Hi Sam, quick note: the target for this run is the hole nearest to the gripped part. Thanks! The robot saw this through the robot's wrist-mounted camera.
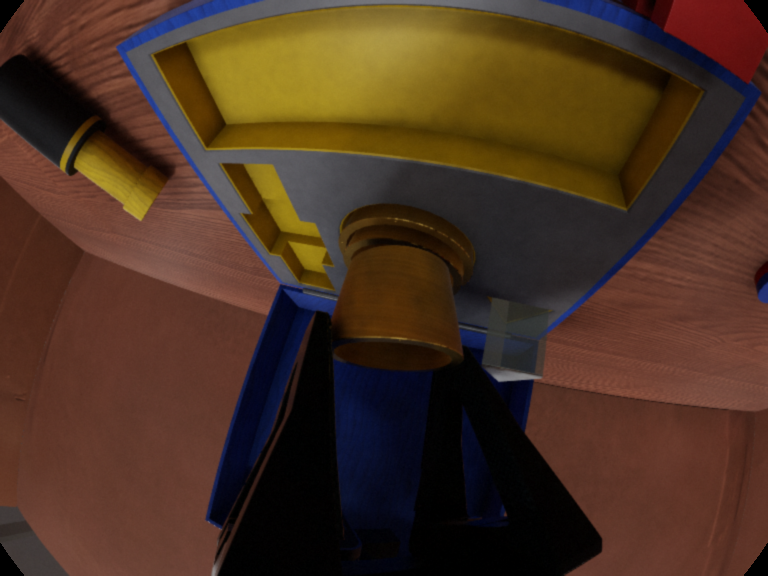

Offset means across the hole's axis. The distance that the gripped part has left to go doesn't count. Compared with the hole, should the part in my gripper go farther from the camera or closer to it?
It should go farther from the camera.

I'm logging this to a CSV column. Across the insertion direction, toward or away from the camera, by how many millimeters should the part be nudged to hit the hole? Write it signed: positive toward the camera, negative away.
-20

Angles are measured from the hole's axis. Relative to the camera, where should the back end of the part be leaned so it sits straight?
Away from the camera

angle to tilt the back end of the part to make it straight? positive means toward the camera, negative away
-2.6°

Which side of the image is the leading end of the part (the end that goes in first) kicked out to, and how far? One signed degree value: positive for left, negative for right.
10.2°

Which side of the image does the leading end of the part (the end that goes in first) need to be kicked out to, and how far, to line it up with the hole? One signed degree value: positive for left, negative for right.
-10.2°

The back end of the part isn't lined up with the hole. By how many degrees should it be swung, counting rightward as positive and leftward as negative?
-10.2°
